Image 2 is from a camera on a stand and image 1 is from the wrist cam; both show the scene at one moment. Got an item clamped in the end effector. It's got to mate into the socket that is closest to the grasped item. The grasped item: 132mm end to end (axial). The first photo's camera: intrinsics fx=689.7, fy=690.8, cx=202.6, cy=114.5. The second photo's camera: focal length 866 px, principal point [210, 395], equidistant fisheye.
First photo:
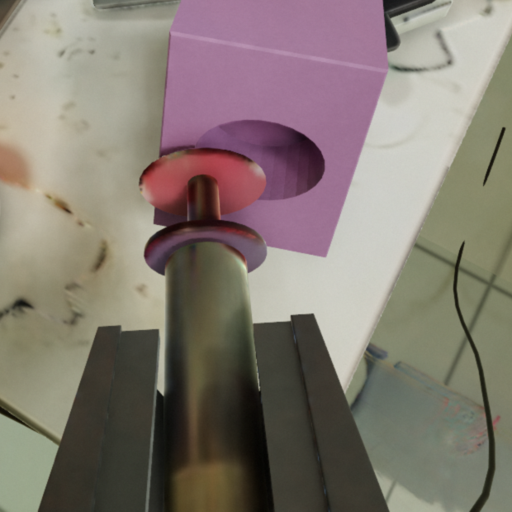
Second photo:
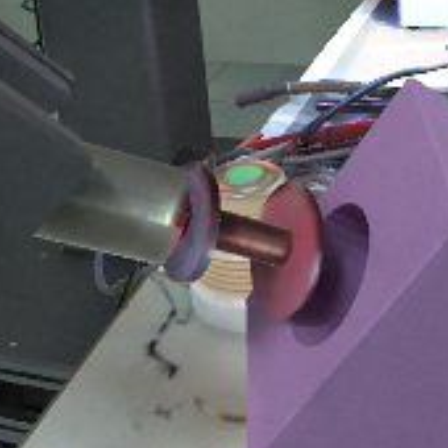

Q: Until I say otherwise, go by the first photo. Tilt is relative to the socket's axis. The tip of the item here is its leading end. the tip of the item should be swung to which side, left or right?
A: right
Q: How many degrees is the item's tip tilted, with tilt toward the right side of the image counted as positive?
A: -12°
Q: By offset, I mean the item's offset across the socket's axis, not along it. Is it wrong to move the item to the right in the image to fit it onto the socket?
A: No
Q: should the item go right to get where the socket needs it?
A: yes
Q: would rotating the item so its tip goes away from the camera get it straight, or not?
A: yes
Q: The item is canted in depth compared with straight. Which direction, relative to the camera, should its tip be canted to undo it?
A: Away from the camera
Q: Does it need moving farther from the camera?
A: No.
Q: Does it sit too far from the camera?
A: Yes.
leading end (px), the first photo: [202, 178]
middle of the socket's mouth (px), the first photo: [258, 161]
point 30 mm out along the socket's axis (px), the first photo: [245, 247]
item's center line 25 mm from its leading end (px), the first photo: [205, 254]
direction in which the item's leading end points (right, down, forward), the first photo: [-0.03, -0.67, 0.74]
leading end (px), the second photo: [292, 250]
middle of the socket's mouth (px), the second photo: [327, 272]
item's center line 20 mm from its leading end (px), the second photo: [207, 226]
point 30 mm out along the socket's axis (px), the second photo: [189, 209]
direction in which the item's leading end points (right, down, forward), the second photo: [0.89, 0.16, 0.42]
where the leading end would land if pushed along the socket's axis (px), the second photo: [304, 255]
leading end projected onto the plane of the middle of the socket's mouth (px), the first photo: [204, 171]
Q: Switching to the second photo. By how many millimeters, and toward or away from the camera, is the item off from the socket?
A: 15.5 mm away from the camera.
